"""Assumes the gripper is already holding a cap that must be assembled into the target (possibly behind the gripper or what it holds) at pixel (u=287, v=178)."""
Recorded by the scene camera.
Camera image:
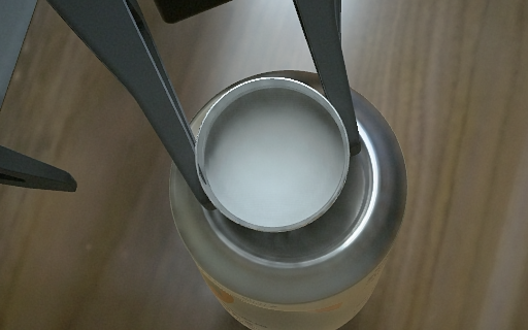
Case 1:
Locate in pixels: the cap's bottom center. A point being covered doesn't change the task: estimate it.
[275, 158]
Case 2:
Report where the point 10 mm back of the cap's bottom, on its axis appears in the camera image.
[273, 156]
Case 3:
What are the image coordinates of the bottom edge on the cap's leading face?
[275, 230]
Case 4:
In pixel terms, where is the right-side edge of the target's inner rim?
[370, 178]
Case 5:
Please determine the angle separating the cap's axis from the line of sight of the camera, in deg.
5
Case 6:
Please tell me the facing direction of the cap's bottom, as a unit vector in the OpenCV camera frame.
[0.06, 0.07, 1.00]
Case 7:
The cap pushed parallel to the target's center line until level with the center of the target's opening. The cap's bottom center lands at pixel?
[276, 169]
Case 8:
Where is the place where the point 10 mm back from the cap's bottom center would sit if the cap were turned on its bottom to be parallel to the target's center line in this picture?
[274, 150]
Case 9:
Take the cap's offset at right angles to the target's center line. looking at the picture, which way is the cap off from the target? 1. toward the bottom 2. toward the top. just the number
2
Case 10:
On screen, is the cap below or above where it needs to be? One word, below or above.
above
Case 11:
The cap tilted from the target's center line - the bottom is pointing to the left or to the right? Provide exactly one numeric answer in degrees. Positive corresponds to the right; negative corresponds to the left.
1
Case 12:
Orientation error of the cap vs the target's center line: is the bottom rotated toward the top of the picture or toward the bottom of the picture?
up
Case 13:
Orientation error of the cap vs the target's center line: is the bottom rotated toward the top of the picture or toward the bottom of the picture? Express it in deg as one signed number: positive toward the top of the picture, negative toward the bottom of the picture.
8
